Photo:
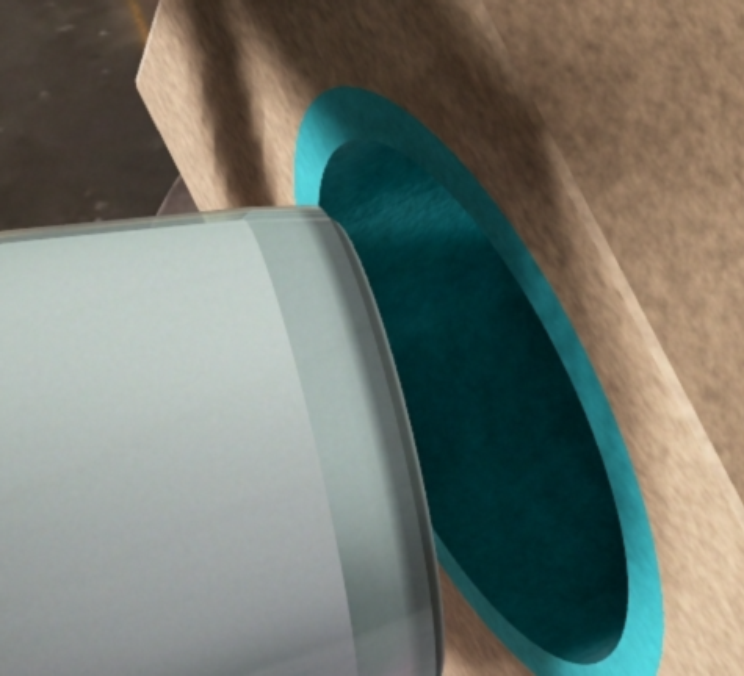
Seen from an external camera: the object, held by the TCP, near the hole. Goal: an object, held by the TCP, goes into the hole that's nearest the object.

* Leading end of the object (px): x=379, y=450
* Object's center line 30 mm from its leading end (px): x=86, y=518
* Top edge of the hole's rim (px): x=333, y=152
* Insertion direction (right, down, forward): [0.82, -0.40, 0.42]
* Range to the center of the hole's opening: 19.0 cm
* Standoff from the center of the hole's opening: 12 mm
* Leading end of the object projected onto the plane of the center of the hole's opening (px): x=478, y=402
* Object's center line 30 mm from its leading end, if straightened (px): x=111, y=583
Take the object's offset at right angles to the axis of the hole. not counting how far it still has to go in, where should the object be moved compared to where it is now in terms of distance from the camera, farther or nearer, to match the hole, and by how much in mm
farther, 6 mm
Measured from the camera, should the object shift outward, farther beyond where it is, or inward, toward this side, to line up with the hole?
Outward
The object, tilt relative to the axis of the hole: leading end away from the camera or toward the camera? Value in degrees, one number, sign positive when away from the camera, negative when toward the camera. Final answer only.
-9
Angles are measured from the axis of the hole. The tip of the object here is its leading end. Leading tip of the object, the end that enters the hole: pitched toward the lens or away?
Toward the lens
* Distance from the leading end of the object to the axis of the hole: 6 mm
